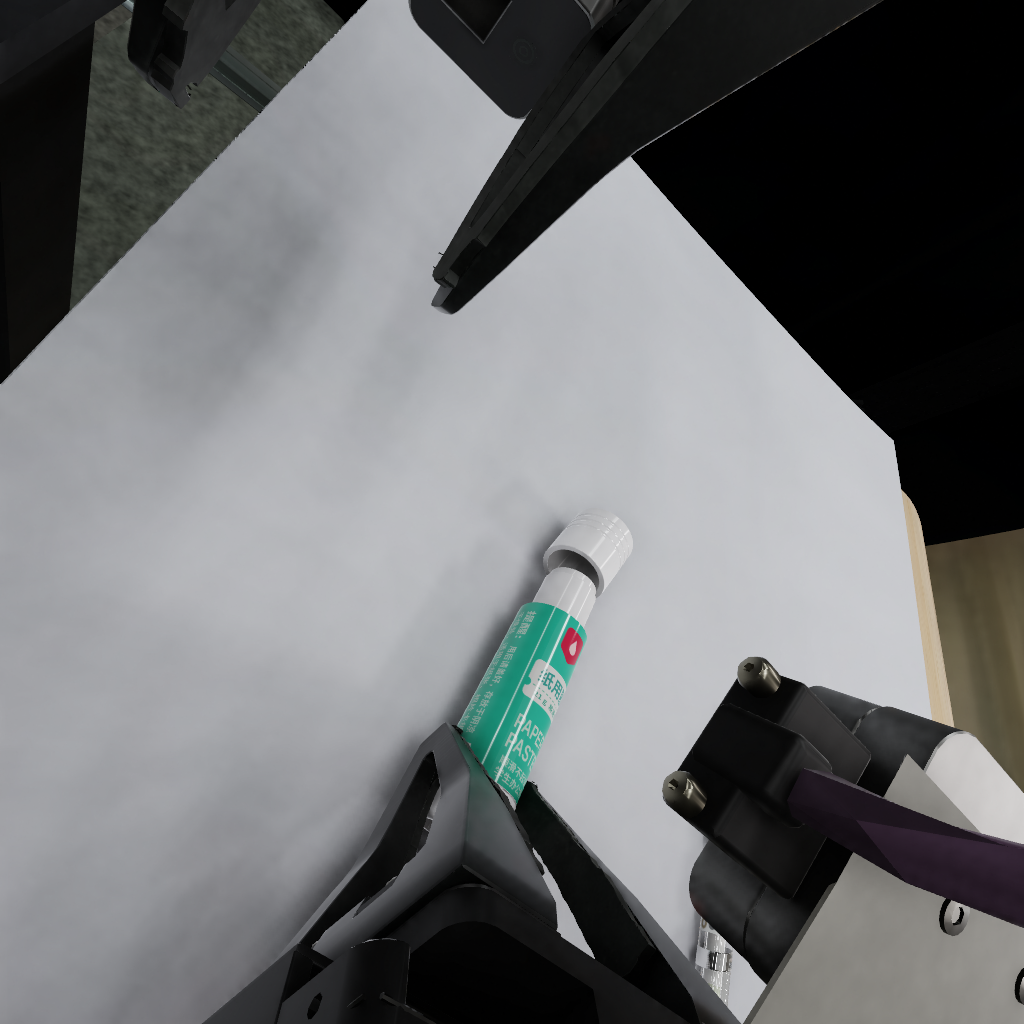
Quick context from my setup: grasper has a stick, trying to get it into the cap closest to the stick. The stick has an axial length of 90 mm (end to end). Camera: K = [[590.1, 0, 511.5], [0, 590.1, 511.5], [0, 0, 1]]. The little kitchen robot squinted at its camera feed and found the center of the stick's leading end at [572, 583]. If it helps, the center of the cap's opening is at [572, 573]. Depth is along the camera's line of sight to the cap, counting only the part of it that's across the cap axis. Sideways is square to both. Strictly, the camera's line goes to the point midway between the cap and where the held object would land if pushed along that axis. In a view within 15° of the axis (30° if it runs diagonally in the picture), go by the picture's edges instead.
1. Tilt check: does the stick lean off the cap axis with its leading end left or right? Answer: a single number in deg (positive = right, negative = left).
-10
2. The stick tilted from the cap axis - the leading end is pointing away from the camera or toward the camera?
Toward
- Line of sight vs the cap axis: 50 degrees
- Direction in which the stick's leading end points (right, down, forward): [0.42, -0.67, 0.61]
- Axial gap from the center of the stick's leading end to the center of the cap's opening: 3.5 mm
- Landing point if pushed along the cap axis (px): [577, 578]
